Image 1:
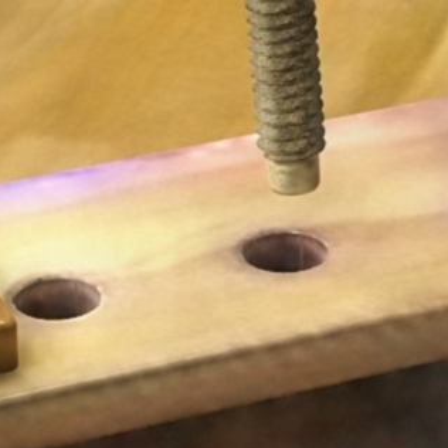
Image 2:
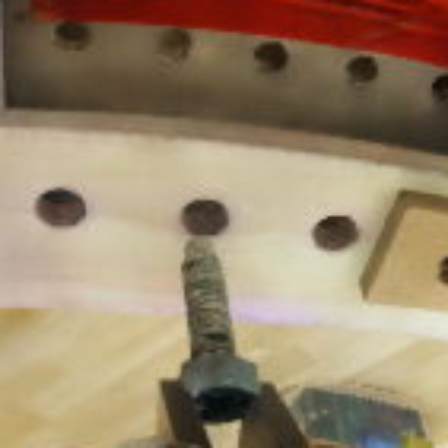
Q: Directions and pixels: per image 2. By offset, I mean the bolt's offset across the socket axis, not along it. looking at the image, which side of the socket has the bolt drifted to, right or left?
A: left
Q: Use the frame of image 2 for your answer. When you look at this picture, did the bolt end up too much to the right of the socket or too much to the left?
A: left
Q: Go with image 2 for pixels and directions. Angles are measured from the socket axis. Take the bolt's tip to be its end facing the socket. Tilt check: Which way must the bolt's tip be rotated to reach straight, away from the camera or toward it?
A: The tip must be rotated 5° away from the camera.
